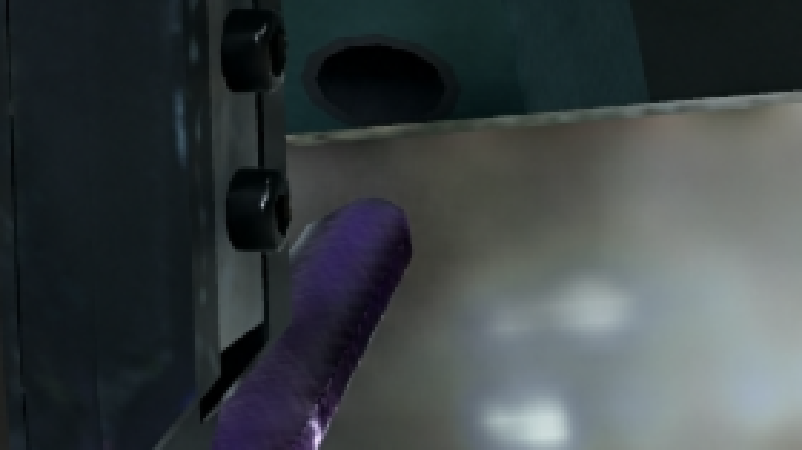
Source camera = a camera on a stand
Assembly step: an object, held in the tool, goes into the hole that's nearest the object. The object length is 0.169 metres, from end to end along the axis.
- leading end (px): [379, 209]
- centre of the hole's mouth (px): [380, 83]
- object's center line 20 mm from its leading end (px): [304, 338]
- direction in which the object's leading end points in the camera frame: [0.27, -0.40, 0.87]
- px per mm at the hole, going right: 12.7
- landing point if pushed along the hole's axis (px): [423, 90]
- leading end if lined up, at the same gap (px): [334, 202]
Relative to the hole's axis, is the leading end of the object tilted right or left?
right
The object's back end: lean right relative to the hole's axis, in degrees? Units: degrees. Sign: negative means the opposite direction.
-5
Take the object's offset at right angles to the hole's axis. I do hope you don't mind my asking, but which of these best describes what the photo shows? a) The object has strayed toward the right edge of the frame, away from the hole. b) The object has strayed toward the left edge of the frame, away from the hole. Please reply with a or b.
a
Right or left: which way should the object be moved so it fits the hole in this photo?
left
